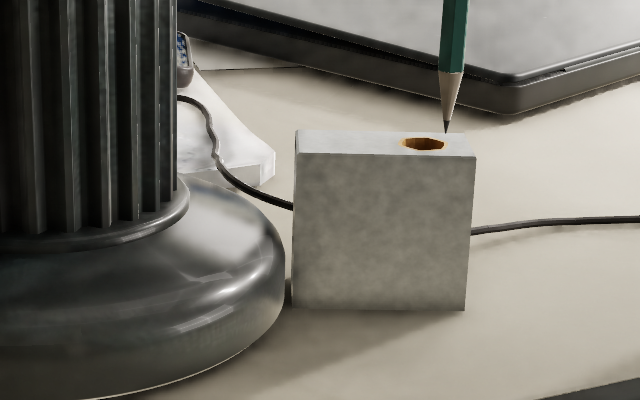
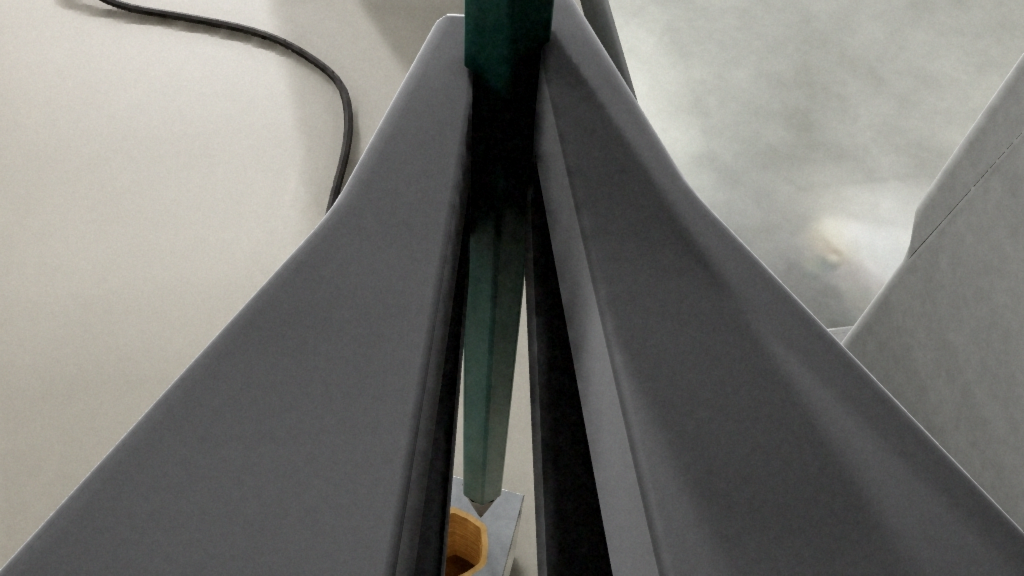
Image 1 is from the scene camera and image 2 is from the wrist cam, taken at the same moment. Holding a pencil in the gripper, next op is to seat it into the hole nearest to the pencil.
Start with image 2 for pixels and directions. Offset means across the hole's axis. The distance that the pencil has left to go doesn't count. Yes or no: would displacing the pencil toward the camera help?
Yes

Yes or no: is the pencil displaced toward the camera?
No

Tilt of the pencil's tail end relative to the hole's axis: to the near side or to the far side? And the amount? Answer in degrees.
far side, 1 deg

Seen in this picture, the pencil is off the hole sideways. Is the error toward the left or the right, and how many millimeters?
Toward the right, 5.5 mm
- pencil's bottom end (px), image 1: (445, 133)
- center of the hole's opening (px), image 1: (423, 143)
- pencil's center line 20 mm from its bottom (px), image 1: (451, 63)
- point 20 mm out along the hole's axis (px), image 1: (427, 74)
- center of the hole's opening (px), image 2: (452, 544)
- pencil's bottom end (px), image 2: (480, 516)
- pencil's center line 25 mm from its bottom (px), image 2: (483, 471)
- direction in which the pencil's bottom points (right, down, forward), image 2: [-0.04, 0.51, 0.86]
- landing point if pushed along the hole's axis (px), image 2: (480, 523)
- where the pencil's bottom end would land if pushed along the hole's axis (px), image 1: (444, 148)

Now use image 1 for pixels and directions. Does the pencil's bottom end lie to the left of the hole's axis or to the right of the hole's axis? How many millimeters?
right, 6.1 mm

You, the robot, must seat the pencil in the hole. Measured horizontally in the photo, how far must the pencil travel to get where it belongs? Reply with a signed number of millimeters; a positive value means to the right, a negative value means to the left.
-6.1 mm
